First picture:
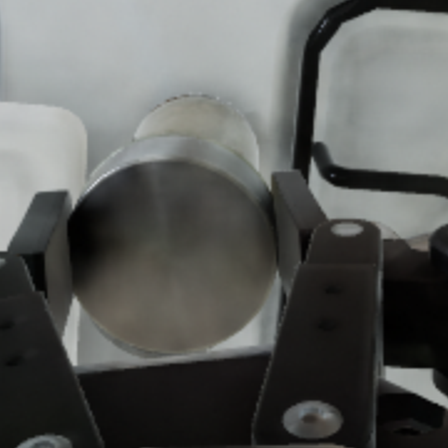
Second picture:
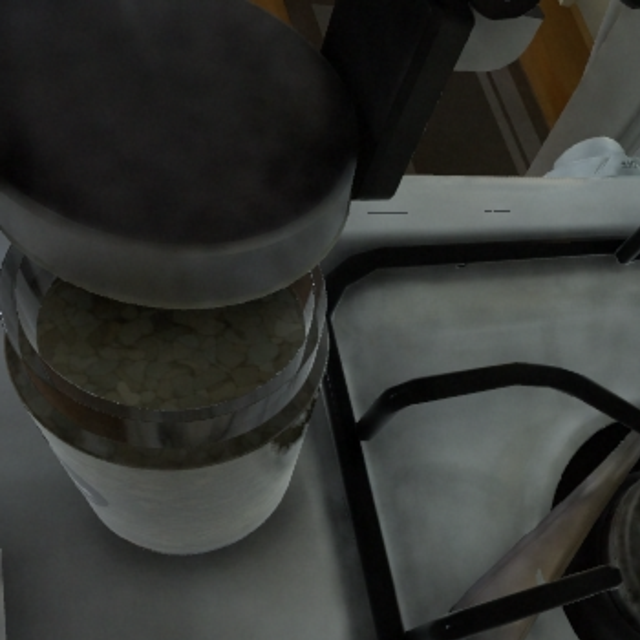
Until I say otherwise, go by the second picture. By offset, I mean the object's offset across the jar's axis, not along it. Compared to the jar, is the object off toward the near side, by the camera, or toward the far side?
Toward the far side, 17.2 mm.

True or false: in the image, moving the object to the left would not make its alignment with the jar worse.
True

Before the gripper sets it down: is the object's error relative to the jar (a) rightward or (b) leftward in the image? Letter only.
a

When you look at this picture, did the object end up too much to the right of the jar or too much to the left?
right
